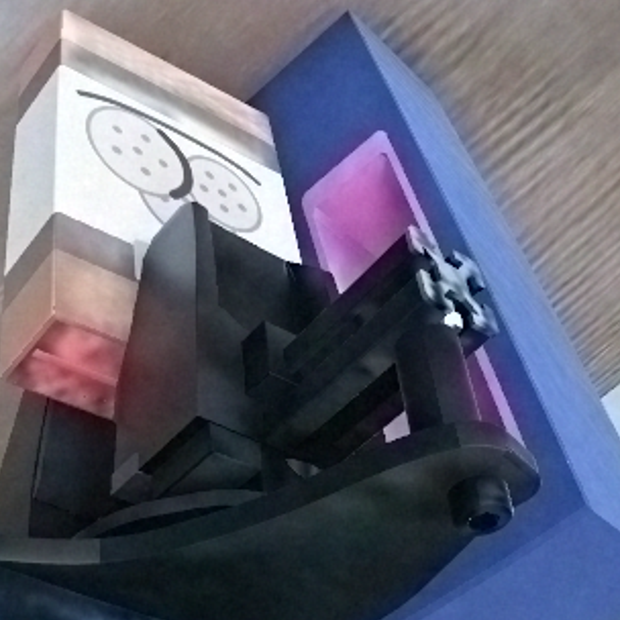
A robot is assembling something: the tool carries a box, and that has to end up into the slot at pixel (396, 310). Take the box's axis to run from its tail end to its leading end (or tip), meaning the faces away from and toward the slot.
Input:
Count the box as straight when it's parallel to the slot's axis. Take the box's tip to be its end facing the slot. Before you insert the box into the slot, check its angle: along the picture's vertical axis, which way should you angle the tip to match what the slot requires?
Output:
Down

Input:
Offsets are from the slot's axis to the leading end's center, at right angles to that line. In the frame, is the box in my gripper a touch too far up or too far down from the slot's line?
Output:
down

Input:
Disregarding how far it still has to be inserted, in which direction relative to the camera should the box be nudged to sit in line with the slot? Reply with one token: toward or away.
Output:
toward

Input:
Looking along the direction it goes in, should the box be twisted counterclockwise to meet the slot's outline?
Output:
Yes.
